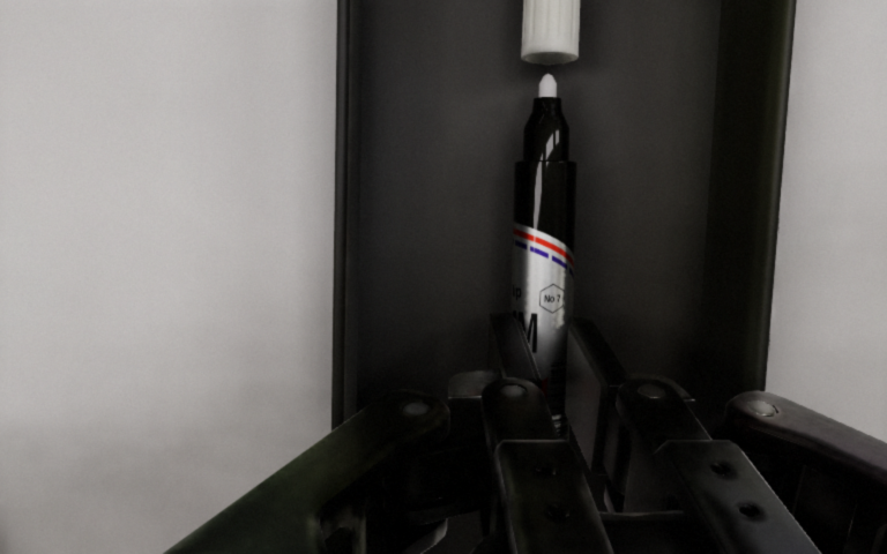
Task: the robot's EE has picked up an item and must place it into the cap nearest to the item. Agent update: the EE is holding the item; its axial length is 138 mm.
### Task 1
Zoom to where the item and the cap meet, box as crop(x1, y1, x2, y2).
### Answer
crop(460, 10, 650, 200)
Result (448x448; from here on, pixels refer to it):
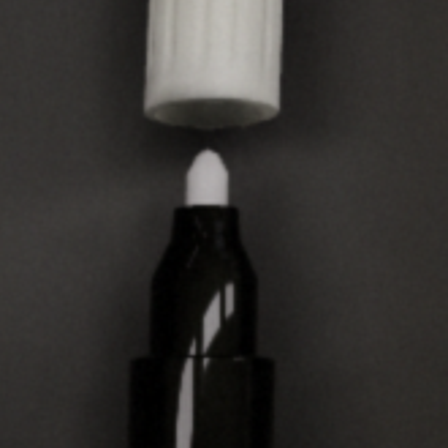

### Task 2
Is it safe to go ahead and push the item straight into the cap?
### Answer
Yes. It's lined up and straight, so push it straight in.

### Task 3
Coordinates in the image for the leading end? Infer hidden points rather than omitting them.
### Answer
(207, 149)

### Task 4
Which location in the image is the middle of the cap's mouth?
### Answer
(210, 115)

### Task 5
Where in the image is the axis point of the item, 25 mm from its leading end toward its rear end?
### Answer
(201, 398)

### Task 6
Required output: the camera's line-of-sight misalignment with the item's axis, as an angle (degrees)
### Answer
79°

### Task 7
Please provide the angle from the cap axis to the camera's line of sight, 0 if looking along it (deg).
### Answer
78°

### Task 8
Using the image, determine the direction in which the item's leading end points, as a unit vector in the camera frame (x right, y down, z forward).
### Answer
[0.01, -0.99, -0.10]

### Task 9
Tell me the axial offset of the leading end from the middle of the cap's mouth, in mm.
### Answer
4 mm

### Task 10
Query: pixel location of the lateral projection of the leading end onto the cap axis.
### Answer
(209, 152)
